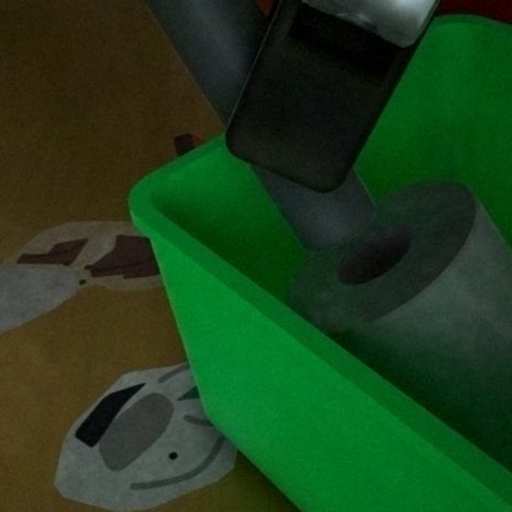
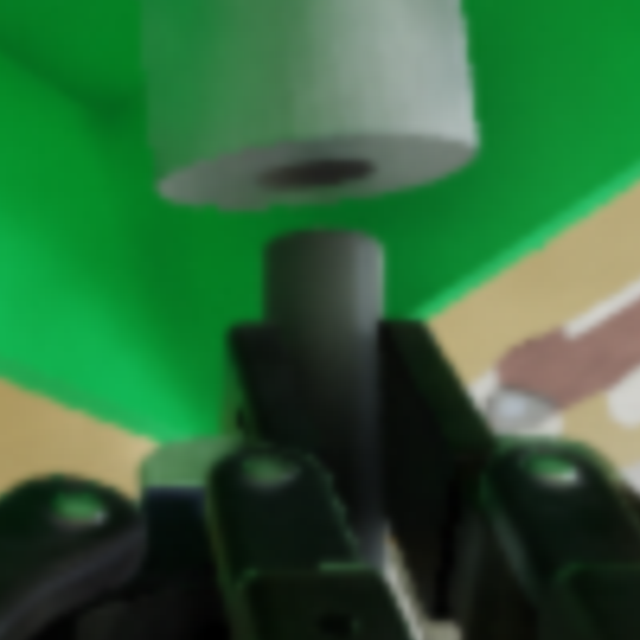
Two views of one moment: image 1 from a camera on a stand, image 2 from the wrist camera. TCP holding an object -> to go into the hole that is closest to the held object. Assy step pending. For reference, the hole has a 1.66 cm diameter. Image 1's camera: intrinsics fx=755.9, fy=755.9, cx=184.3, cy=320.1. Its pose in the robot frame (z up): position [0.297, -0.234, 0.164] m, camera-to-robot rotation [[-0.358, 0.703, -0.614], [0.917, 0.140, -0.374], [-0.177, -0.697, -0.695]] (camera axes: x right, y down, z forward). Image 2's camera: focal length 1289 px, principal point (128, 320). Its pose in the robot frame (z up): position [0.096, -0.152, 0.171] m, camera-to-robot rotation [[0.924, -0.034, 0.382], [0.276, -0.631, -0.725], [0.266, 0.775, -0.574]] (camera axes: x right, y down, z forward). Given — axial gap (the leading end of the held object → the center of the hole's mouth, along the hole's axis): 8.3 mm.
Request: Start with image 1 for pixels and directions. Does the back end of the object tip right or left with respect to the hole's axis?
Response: Right
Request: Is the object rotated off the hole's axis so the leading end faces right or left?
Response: Left
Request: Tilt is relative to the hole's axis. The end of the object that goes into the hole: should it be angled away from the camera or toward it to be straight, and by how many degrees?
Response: Away from the camera, 5°
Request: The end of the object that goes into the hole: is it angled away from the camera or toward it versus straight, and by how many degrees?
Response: Toward the camera, 5°
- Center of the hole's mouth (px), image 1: (373, 254)
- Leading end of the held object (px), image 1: (341, 230)
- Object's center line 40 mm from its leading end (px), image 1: (227, 47)
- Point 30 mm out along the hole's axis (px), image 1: (284, 136)
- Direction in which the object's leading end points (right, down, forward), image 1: [0.56, 0.75, 0.34]
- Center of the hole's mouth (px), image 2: (313, 175)
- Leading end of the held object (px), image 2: (320, 239)
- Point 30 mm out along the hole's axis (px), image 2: (335, 402)
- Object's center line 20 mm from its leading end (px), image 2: (322, 388)
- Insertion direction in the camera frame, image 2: [-0.08, -0.99, 0.11]
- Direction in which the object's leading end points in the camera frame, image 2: [0.01, -0.98, 0.18]
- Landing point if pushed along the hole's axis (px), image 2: (314, 178)
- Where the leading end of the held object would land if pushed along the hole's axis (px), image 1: (364, 261)
